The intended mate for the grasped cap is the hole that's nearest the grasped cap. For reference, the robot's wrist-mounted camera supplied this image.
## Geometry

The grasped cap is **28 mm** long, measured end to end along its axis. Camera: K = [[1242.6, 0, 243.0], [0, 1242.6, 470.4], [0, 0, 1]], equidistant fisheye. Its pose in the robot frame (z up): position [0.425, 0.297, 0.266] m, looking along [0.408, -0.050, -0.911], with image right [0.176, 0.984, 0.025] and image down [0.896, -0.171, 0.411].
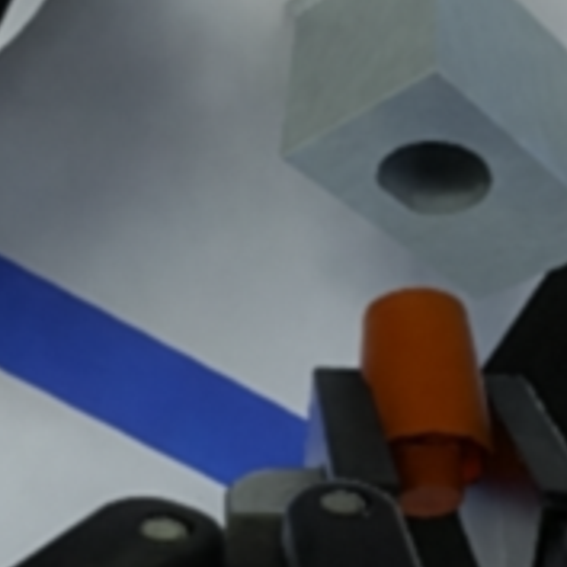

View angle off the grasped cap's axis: 56.7 degrees

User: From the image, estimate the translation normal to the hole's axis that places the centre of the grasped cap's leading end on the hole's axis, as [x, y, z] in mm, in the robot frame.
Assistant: [7.9, 1.9, -5.6]

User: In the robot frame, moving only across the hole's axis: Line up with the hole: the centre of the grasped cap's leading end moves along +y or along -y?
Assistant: +y
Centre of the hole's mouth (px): (434, 179)
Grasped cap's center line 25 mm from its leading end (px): (427, 478)

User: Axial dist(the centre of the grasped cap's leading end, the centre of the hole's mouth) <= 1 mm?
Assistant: No
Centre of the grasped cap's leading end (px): (414, 317)

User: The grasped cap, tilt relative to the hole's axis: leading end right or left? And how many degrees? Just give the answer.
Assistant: Left, 6.3 degrees
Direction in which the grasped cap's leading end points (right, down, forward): [0.00, -0.89, 0.45]

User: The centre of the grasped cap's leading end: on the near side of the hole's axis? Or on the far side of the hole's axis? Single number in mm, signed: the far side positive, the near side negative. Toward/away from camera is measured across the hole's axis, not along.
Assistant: -9.6

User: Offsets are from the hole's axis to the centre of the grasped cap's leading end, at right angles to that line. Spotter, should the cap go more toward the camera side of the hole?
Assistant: No

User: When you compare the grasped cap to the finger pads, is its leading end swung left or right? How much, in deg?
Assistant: Left, 0.7 degrees
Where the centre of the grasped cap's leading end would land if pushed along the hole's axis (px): (421, 139)
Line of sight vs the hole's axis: 49.9 degrees

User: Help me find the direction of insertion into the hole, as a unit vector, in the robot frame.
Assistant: [-0.60, 0.24, -0.76]

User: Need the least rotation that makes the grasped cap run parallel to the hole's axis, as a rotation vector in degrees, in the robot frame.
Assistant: [5, 0, -4]
